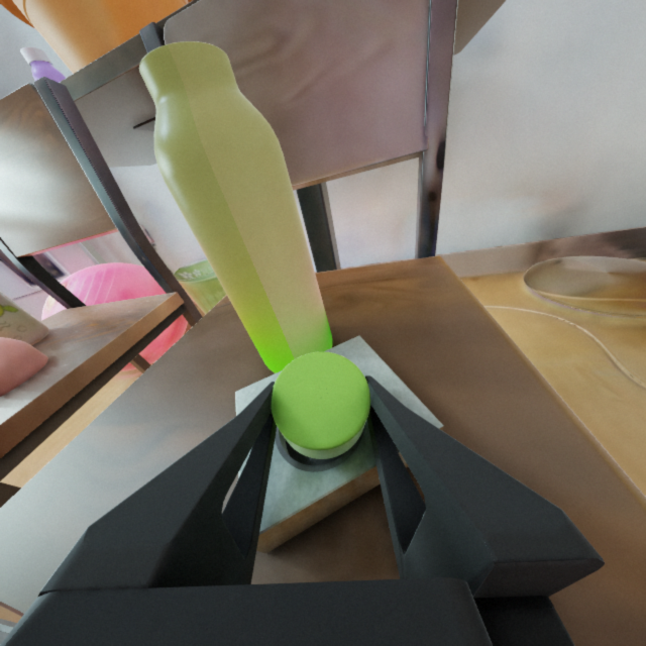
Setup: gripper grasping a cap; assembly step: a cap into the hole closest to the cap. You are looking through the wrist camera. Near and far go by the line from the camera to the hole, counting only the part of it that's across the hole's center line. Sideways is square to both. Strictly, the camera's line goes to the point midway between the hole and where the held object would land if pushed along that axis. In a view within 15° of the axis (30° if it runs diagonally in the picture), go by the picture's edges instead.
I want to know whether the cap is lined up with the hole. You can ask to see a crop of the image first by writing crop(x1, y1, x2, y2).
crop(220, 330, 400, 510)
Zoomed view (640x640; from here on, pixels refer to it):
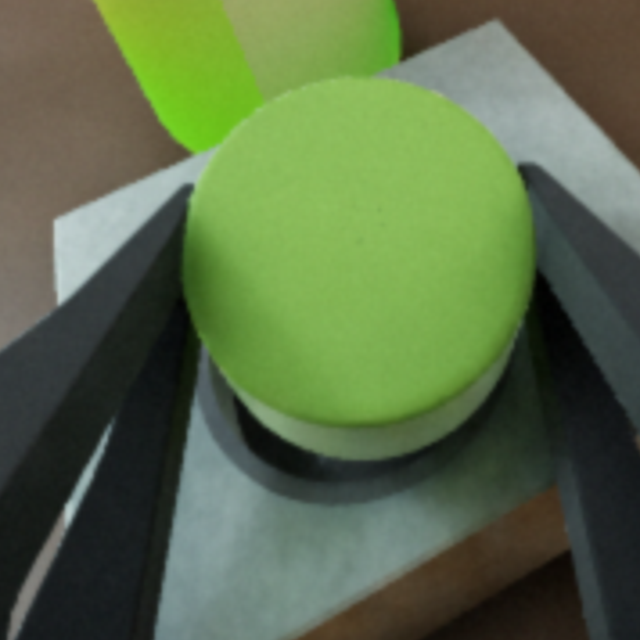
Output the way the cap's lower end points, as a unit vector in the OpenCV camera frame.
[0.04, 0.67, 0.74]
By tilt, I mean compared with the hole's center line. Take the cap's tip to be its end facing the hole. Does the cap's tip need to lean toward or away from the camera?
It needs to lean toward the camera.
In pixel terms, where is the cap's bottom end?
[363, 279]
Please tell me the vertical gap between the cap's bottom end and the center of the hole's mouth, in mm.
9.2 mm
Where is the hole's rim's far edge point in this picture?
[306, 201]
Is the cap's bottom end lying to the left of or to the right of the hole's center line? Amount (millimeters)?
right, 3.7 mm
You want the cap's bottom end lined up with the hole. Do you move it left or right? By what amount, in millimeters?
left, 3.7 mm
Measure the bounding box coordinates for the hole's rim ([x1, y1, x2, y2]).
[208, 185, 501, 482]
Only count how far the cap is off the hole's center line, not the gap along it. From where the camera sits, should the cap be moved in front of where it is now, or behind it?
behind
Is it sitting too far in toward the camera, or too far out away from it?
Too far in toward the camera
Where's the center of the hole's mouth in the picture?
[351, 310]
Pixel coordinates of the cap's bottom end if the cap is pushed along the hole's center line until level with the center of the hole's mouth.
[375, 309]
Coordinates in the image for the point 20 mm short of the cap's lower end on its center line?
[357, 226]
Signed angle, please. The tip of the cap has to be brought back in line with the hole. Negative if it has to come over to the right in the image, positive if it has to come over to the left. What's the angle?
-5°
